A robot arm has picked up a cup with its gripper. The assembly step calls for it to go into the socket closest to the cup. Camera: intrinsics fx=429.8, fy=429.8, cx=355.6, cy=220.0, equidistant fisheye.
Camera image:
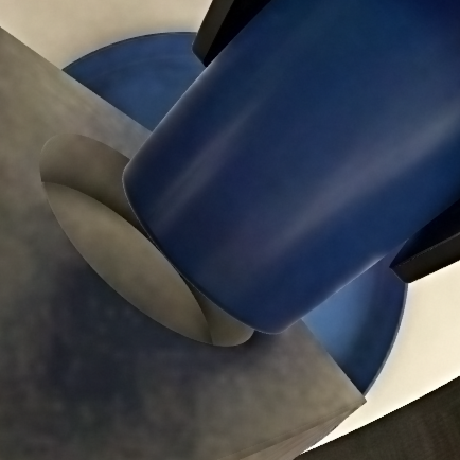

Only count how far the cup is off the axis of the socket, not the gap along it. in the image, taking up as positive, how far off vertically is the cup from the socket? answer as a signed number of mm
-12 mm

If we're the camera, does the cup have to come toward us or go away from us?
toward us

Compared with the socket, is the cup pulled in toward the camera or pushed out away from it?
Pushed out

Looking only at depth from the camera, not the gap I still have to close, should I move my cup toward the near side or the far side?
Toward the near side.

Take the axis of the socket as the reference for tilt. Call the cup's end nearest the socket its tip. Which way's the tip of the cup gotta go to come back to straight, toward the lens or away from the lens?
Away

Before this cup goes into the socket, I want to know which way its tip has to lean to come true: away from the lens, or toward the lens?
Away from the lens

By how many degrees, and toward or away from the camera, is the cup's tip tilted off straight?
5 degrees, toward the camera.
